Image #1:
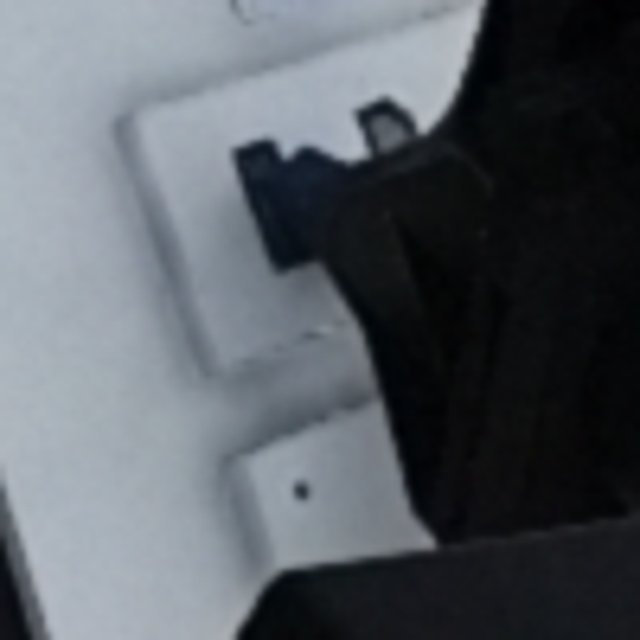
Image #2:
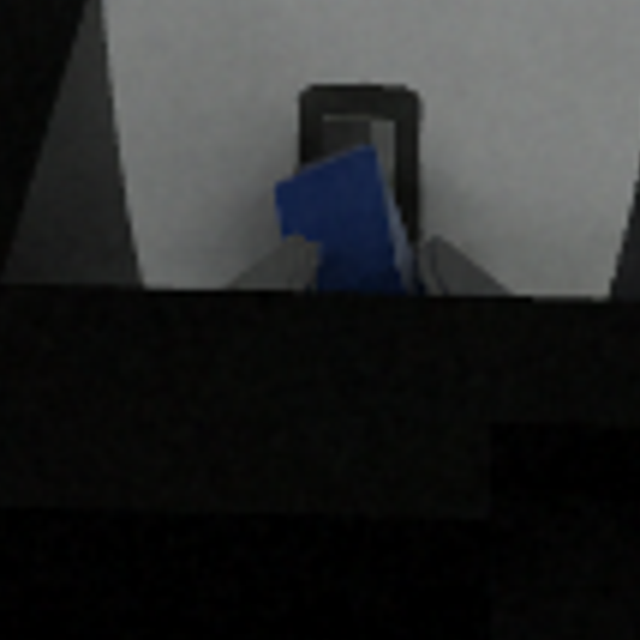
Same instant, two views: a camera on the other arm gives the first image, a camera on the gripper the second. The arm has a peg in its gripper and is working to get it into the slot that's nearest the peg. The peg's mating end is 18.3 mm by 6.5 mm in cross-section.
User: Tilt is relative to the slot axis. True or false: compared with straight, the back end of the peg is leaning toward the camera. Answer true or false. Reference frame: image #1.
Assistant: true
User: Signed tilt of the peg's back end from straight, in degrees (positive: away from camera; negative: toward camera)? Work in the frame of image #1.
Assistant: -15°
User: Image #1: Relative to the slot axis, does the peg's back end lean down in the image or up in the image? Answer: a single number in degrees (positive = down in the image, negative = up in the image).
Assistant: 12
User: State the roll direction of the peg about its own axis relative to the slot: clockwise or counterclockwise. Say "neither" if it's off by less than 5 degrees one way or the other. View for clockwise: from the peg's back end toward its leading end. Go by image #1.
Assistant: Counterclockwise
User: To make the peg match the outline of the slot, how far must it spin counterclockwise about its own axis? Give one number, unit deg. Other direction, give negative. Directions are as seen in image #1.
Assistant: -23
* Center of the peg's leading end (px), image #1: (288, 210)
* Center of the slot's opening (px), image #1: (274, 204)
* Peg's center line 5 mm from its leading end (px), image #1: (301, 209)
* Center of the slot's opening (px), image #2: (358, 227)
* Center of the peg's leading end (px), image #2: (366, 254)
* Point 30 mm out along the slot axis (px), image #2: (441, 228)
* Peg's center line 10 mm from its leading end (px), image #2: (366, 287)
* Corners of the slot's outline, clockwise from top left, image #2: (322, 112), (397, 114), (396, 346), (317, 347)
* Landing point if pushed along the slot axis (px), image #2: (358, 254)
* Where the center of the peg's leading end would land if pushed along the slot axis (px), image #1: (278, 215)
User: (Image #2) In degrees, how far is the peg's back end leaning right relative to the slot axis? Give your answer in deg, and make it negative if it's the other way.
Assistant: -13
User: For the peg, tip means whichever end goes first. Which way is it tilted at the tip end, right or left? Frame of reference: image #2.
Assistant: right
